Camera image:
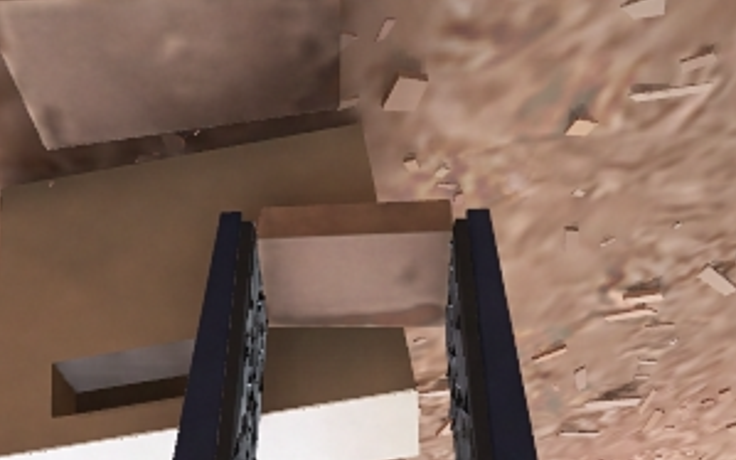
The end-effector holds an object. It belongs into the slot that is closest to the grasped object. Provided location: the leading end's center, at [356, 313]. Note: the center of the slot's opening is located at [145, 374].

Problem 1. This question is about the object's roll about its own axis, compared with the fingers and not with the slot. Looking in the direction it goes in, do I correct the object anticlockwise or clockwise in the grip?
anticlockwise
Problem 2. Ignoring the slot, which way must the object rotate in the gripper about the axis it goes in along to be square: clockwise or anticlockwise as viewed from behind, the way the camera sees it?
anticlockwise
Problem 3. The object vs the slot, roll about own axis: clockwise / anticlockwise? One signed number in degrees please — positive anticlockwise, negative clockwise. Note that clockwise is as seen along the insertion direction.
-10
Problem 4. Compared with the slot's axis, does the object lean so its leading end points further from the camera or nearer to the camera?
Nearer
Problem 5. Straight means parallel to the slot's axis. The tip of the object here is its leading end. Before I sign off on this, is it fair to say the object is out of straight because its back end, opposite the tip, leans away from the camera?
Yes
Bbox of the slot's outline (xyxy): [51, 331, 244, 418]
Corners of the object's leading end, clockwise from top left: [272, 300], [444, 295], [445, 327], [268, 332]
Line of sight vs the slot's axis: 31 degrees
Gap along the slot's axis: 5.7 mm
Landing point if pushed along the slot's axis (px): [358, 328]
